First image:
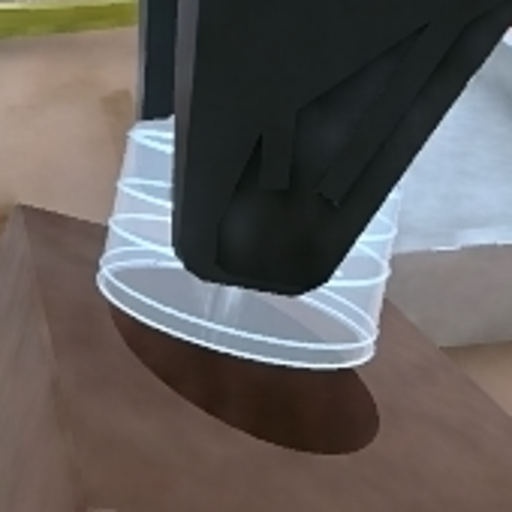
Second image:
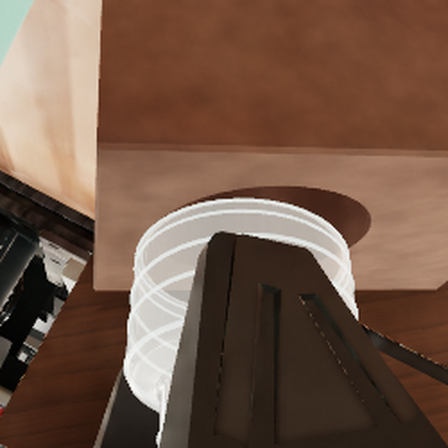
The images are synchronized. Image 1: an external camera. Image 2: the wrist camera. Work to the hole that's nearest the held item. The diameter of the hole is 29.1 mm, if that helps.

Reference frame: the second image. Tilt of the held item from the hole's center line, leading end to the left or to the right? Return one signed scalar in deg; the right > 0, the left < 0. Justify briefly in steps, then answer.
Leading end at x=241, y=262
10 mm back along its center line: x=242, y=333
If it were straight, that would be at x=248, y=340
The difference has a component of 4.4 px to the left
At about 8.2 px/mm, that's 4.4 / 8.2 = 0.5 mm
Its rear end leans asin(0.5 / 10) = 3° that way, so its leading end points to the right
Answer: 3
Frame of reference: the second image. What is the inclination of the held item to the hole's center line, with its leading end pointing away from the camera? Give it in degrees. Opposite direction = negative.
13
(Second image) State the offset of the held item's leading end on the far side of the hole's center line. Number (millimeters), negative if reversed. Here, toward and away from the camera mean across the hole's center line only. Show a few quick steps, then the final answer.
The second image: leading end at x=241, y=262, hole at x=261, y=233
The first image: leading end at x=231, y=308, hole at x=241, y=347
Let g be the gap along the axis, d the offset away from the second image's camera, and s the offset to the right in the second image
s ≈ -2.9 mm
In the second image it looks 3.4 mm out along the axis: 0.93 g + 0.37 d + 0.01 s = 3.4
In the first image it looks -2.3 mm across the axis (right is positive): 0.73 d + 0.68 s = -2.3
Solving: g = 3.9 mm, d = -0.4 mm
Answer: -0.4
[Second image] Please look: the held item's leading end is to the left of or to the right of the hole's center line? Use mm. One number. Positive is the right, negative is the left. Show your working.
Leading end at x=241, y=262, hole at x=261, y=233
Gap along the axis ≈ 3.9 mm
Pushed straight in, it lands at x=239, y=234
Its miss has a component of 22.0 px to the left
Scale that way ≈ 7.48 px/mm
Offset = 22.0 / 7.48 = 2.9 mm
Answer: -2.9
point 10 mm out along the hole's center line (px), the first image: x=278, y=259
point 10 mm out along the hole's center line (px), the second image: x=268, y=308
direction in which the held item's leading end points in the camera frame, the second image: [0.03, -0.70, 0.71]
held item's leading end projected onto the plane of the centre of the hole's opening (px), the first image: x=217, y=343
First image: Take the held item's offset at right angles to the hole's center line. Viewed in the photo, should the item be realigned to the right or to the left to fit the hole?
Right
